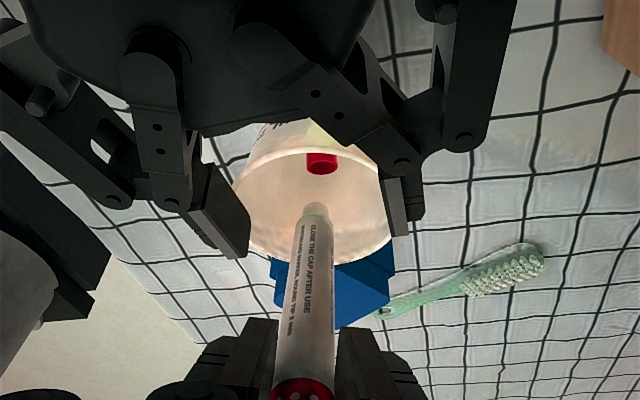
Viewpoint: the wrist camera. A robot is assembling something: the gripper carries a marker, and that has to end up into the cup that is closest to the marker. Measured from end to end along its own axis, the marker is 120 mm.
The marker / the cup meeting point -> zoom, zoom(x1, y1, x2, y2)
zoom(140, 50, 420, 330)
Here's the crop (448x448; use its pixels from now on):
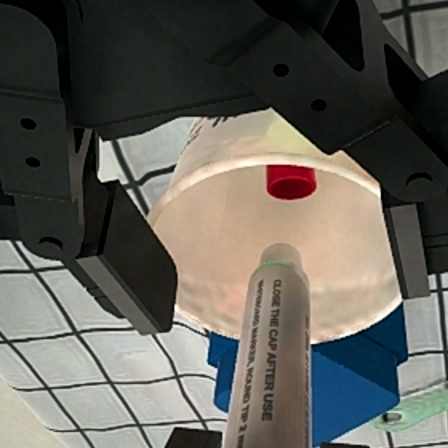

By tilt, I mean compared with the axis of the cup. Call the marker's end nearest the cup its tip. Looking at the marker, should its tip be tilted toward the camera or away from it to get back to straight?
toward

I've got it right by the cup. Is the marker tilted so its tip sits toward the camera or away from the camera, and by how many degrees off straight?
Tip away from the camera, 20°

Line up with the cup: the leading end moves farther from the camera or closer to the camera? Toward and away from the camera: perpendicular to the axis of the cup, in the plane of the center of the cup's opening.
Farther

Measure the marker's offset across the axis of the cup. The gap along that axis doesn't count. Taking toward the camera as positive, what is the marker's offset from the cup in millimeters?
4.7 mm
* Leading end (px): (281, 261)
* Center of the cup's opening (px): (280, 264)
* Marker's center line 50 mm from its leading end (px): (272, 376)
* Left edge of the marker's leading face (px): (259, 260)
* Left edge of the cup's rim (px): (150, 257)
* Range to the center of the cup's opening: 19.1 cm
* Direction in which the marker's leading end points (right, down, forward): [0.03, -0.43, 0.90]
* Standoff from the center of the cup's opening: 3.1 mm
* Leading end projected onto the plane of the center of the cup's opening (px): (281, 252)
